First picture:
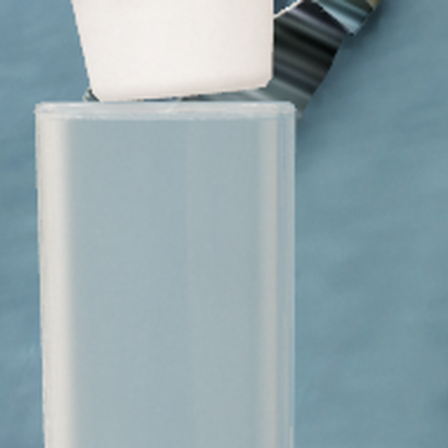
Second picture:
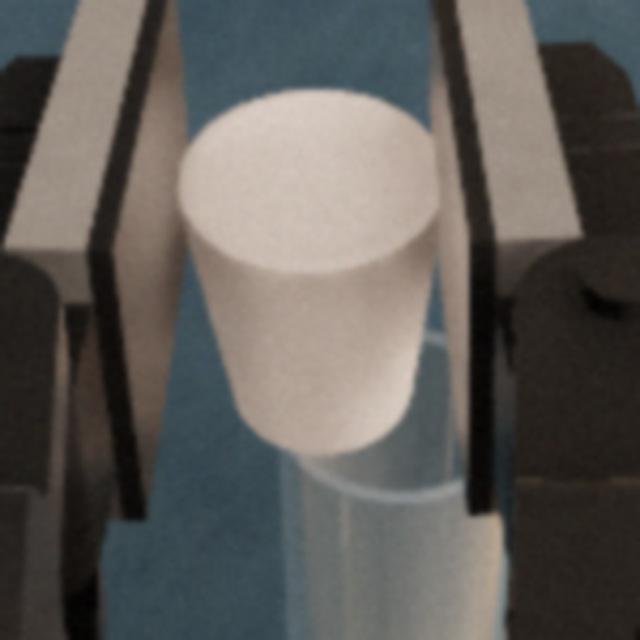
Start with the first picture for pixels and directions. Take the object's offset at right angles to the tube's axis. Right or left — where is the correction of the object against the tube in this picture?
Left

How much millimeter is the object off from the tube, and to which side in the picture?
1.4 mm to the right

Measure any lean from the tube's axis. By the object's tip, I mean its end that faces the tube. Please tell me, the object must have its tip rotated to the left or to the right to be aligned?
To the left.

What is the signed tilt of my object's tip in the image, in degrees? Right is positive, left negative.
5°

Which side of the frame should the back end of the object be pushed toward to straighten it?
Right

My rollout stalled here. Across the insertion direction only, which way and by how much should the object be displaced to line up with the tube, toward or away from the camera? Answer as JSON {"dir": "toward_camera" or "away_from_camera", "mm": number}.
{"dir": "toward_camera", "mm": 6.5}
